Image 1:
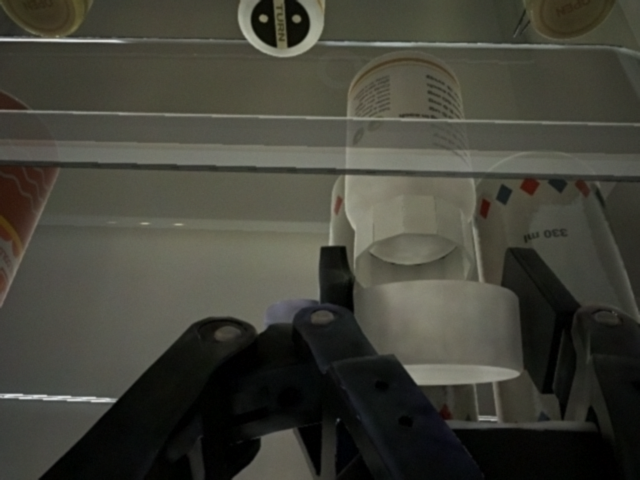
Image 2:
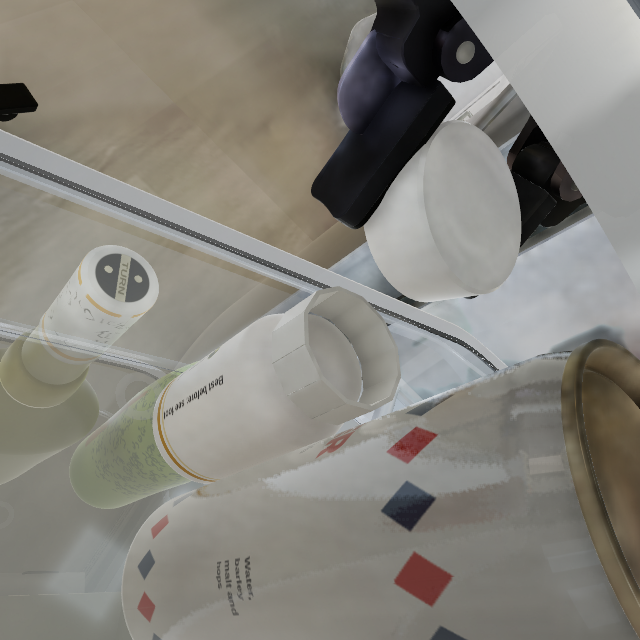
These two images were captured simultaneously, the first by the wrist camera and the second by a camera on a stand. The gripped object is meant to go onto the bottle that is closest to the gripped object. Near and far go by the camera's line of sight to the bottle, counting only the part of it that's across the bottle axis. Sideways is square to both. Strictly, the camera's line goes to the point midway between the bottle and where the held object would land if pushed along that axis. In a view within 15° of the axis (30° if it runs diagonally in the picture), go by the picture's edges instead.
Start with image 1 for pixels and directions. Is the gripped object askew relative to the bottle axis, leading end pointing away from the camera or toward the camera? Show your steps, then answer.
If it were straight, the gripped object would be seen about 58° from end-on
It's seen about 77° from end-on
Its back end leans 77 - 58 = 19° away from the camera, so its leading end points toward the camera
Answer: Toward
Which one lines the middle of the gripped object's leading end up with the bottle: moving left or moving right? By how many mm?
Left, 3.6 mm
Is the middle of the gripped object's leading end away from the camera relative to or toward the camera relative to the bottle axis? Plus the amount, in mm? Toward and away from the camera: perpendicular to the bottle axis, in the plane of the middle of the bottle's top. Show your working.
Image 1: leading end at (427, 302), bottle at (413, 270)
Image 2: leading end at (418, 222), bottle at (355, 345)
Let g be the gap along the axis, d the offset away from image 1's camera, and s the offset to the right in image 1
s ≈ 3.6 mm
In image 1 it looks 8.1 mm out along the axis: 0.82 g + 0.58 d - 0.01 s = 8.1
In image 2 it looks -21.7 mm across the axis (down is positive): 0.9 d + 0.44 s = -21.7
Solving: g = 28.2 mm, d = -25.9 mm
Answer: Toward, 25.9 mm
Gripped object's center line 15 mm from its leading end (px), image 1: (430, 361)
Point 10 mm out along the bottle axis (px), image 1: (414, 297)
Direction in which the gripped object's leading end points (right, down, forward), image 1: [0.01, -0.95, 0.32]
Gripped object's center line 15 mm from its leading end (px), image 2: (464, 209)
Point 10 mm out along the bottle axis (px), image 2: (380, 332)
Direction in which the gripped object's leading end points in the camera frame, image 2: [-0.64, 0.08, 0.76]
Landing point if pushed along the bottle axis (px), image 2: (349, 269)
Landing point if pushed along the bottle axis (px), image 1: (422, 217)
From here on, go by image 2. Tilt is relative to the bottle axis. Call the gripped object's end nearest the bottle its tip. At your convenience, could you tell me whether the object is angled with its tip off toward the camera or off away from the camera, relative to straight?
Away
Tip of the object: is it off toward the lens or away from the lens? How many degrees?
Away from the lens, 11°
